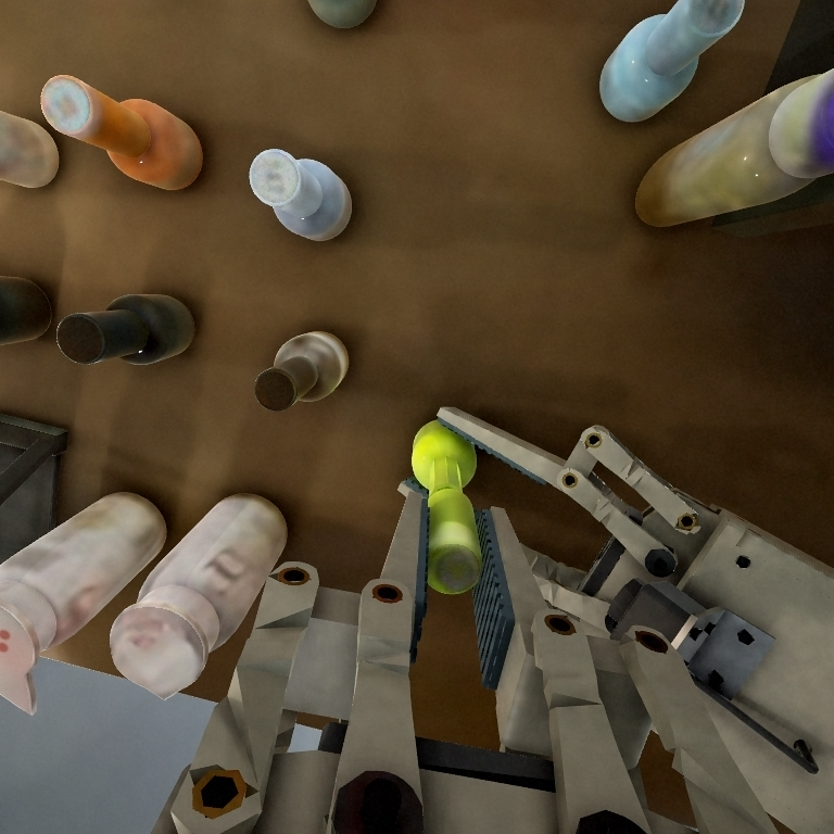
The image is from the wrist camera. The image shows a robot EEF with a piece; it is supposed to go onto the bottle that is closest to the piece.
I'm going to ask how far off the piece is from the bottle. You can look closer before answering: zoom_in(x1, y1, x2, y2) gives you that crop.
zoom_in(370, 450, 510, 590)
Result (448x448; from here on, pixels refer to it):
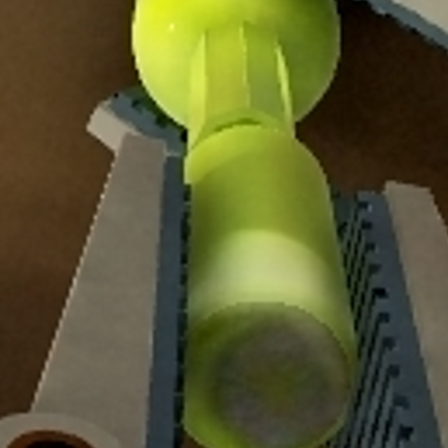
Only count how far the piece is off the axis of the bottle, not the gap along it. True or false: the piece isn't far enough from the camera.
True
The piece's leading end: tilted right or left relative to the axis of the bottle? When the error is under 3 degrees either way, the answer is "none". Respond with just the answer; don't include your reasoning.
none
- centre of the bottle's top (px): x=243, y=157
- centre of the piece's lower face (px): x=250, y=194
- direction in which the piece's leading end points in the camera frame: [0.03, -0.26, 0.96]
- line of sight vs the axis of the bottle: 23.3 degrees
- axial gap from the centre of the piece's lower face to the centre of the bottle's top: 17.2 mm
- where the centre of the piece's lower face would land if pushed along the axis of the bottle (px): x=247, y=133
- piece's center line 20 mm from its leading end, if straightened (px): x=254, y=283
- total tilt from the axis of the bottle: 1.0 degrees
